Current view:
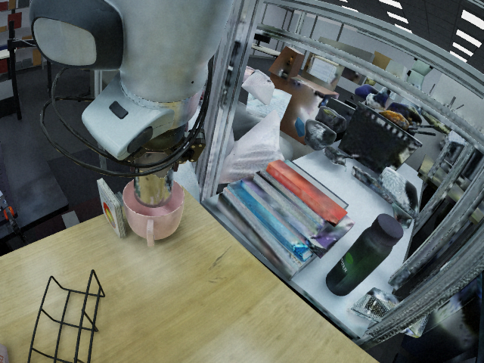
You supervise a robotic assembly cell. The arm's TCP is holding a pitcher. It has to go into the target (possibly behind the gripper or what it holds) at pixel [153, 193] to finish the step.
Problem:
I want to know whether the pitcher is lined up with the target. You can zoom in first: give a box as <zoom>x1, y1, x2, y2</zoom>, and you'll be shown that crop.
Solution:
<zoom>80, 140, 210, 270</zoom>
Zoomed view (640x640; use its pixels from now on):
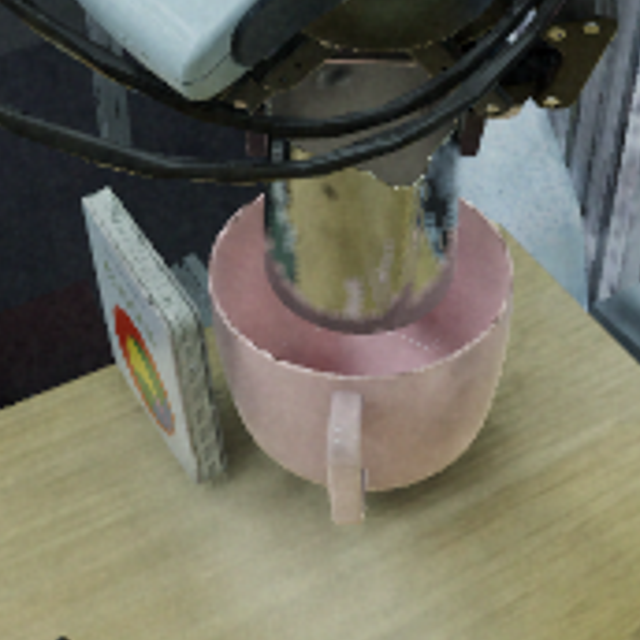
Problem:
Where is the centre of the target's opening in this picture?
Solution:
(361, 264)
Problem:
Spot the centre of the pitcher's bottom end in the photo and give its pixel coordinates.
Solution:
(360, 255)
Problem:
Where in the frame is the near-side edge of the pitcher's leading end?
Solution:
(360, 335)
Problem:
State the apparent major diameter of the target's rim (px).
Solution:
296
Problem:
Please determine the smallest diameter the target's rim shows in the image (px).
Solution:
202
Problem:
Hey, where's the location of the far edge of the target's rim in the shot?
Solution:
(361, 171)
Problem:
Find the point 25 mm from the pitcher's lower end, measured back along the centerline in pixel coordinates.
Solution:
(360, 212)
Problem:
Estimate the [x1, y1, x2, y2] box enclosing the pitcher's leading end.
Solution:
[263, 183, 456, 335]
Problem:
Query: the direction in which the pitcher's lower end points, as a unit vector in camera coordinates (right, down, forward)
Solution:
[-0.28, 0.68, 0.68]
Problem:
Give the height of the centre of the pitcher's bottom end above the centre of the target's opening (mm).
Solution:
13.1
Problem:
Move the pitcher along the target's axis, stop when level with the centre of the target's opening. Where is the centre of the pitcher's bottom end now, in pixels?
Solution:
(360, 280)
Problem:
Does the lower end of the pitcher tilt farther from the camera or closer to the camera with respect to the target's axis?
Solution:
farther
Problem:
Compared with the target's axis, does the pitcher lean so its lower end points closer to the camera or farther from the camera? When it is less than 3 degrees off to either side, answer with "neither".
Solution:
farther
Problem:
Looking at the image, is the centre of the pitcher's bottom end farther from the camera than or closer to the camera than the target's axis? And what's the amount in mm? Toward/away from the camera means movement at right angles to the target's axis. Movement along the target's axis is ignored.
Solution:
Unclear from this view: probably between 17.0 mm closer and 7.0 mm closer. I'd look again from closer, or from another side.
